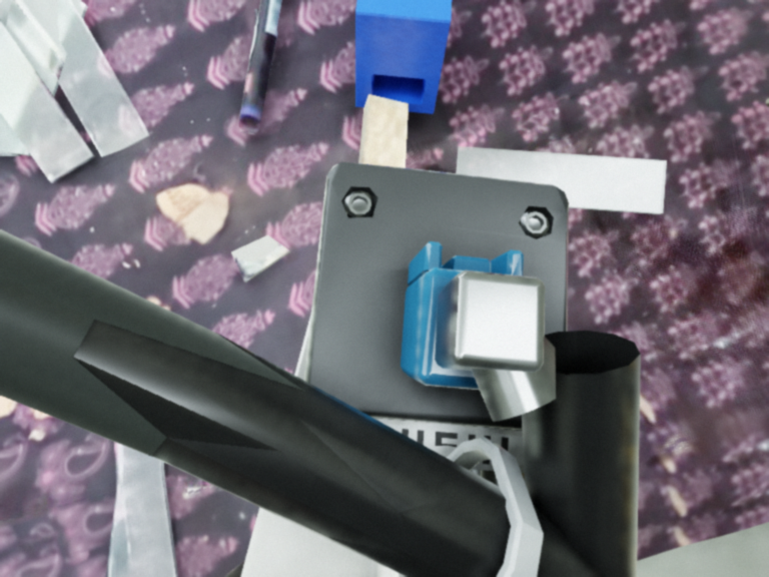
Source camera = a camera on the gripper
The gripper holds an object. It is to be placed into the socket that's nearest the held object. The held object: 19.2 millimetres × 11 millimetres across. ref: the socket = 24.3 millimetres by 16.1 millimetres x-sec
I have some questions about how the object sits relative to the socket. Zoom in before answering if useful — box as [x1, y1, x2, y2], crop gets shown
[330, 50, 460, 180]
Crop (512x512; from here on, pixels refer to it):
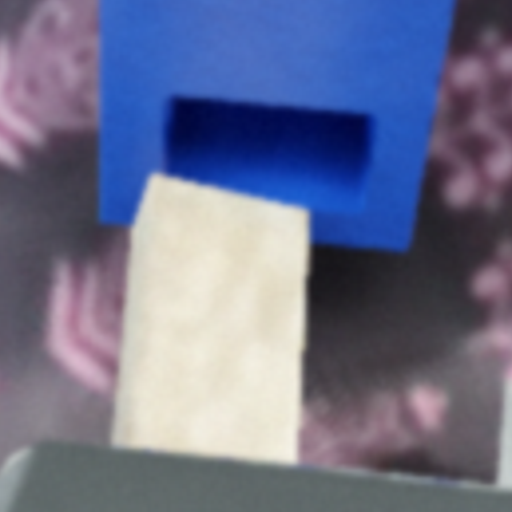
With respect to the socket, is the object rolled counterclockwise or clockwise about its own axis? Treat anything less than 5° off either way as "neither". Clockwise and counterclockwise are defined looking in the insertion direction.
Clockwise
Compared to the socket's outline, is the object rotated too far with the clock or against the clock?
with
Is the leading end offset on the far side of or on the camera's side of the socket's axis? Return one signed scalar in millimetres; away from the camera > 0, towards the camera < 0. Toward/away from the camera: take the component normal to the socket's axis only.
8
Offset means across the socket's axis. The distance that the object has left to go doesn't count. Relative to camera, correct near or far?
Near
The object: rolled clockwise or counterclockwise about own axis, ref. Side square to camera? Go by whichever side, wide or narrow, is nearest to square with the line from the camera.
Clockwise
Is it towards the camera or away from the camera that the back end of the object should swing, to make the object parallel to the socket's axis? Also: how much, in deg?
Away, 1°
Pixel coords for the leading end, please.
(220, 220)
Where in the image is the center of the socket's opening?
(266, 156)
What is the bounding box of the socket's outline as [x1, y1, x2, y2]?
[160, 94, 379, 214]
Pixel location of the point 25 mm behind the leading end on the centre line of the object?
(208, 387)
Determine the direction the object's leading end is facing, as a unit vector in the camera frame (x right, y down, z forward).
[0.06, -0.91, 0.42]
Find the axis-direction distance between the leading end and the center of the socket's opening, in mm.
3 mm
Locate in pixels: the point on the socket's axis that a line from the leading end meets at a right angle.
(265, 175)
